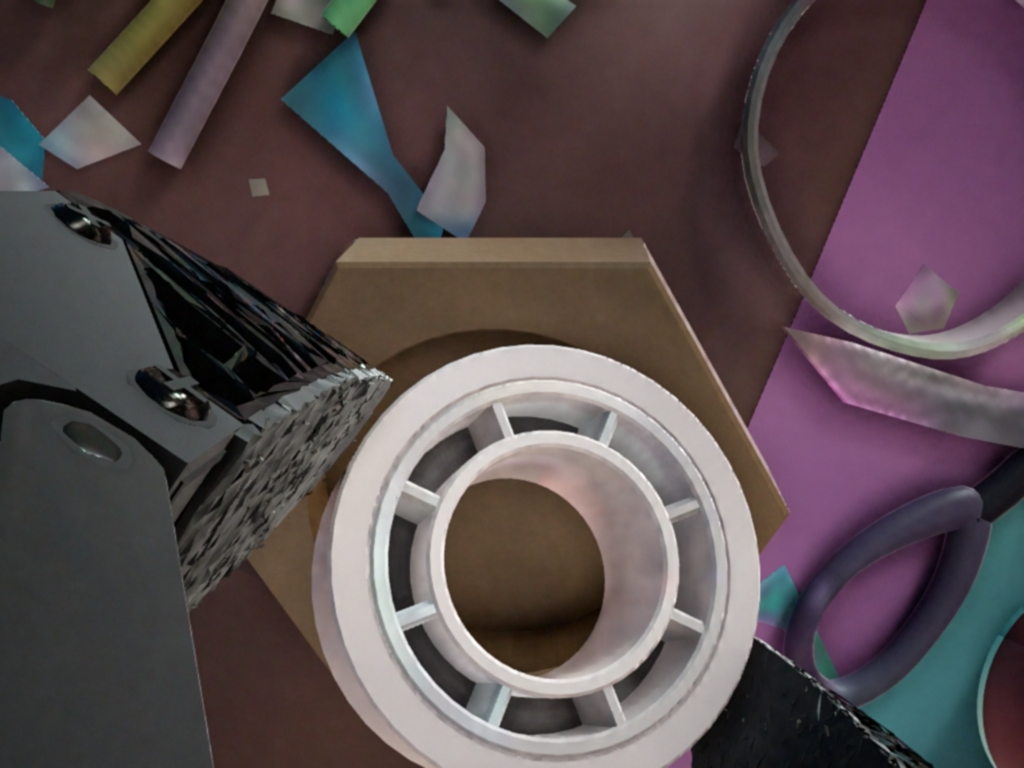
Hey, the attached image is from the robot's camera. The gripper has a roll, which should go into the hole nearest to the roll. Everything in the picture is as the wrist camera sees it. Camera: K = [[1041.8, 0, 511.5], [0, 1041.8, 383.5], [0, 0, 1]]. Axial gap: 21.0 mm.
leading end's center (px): (510, 577)
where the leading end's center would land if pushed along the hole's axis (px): (516, 508)
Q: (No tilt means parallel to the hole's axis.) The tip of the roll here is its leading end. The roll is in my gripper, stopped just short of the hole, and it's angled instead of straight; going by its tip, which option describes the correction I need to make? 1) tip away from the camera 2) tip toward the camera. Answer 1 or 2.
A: 2
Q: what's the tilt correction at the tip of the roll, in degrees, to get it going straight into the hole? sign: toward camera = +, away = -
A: +37°
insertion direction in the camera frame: [0.04, -0.32, 0.95]
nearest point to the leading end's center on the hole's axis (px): (486, 580)
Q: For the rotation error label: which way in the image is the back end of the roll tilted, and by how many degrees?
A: Right, 14°
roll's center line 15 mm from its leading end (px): (543, 564)
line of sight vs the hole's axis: 26°
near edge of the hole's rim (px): (515, 329)
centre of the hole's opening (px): (495, 511)
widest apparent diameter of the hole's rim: 379 px
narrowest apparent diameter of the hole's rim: 343 px
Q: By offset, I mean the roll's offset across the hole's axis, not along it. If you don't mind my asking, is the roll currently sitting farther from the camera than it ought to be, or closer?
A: closer
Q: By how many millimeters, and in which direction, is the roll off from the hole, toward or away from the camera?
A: 1 mm toward the camera
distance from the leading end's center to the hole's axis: 3 mm
